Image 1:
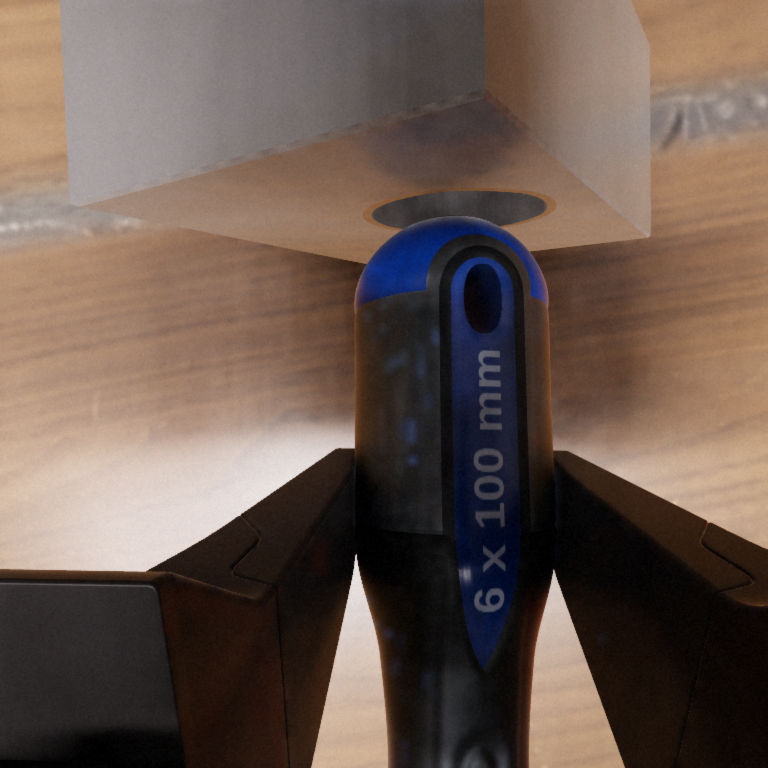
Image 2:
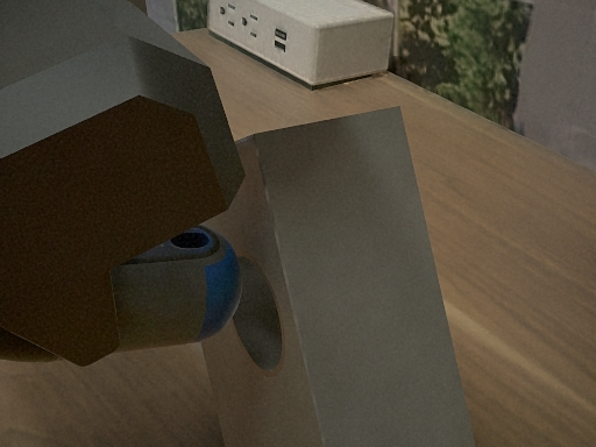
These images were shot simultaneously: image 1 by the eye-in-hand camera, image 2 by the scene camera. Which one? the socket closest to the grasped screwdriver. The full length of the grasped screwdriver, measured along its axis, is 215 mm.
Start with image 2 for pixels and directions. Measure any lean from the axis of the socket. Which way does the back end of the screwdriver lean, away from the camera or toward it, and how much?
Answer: Toward the camera, 5 degrees.
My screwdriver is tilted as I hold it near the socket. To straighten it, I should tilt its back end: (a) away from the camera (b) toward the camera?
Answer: a
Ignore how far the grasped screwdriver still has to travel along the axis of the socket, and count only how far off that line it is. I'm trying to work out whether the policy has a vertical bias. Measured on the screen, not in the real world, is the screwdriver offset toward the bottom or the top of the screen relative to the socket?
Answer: Top
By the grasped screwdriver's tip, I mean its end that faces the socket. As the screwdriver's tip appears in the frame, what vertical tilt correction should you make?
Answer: Tip tilted up
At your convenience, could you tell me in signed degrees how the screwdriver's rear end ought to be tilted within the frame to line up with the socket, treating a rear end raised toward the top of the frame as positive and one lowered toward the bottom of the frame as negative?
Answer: -9°
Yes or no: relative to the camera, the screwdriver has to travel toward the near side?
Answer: No
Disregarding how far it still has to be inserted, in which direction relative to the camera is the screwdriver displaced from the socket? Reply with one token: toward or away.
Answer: toward
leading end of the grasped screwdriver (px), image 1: (448, 228)
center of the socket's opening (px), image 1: (458, 213)
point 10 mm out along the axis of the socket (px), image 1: (459, 263)
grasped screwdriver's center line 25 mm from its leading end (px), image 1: (451, 364)
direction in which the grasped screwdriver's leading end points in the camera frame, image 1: [0.00, -0.99, 0.13]
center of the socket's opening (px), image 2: (253, 313)
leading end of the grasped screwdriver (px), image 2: (232, 278)
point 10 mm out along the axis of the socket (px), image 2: (222, 323)
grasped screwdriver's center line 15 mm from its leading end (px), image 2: (184, 282)
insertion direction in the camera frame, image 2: [0.87, -0.22, 0.45]
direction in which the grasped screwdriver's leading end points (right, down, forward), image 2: [0.85, -0.05, 0.52]
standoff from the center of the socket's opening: 5.3 mm
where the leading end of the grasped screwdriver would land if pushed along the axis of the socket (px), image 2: (249, 273)
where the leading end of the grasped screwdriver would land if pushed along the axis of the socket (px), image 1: (448, 198)
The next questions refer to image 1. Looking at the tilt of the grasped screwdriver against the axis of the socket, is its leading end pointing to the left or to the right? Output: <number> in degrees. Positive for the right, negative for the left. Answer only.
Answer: 0
